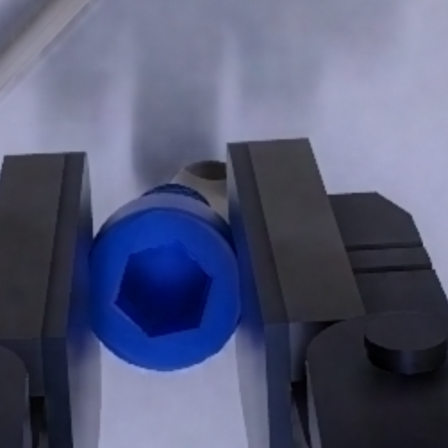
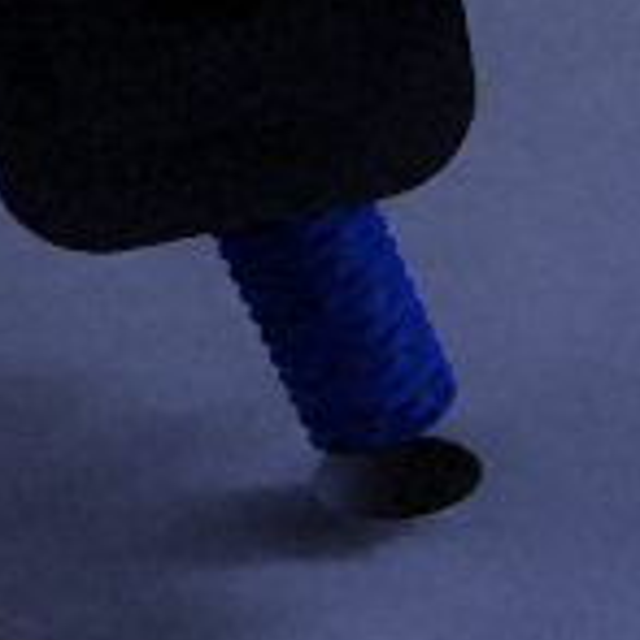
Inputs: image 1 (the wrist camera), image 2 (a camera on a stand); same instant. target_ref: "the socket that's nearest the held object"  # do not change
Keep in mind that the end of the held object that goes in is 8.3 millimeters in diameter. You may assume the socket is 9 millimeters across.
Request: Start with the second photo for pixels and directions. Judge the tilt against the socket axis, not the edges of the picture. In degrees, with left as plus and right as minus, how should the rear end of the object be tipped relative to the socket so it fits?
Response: -18.1°

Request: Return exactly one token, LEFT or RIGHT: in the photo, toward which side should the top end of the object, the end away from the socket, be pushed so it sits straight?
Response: RIGHT

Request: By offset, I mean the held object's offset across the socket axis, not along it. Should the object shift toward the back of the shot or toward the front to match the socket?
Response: Toward the back
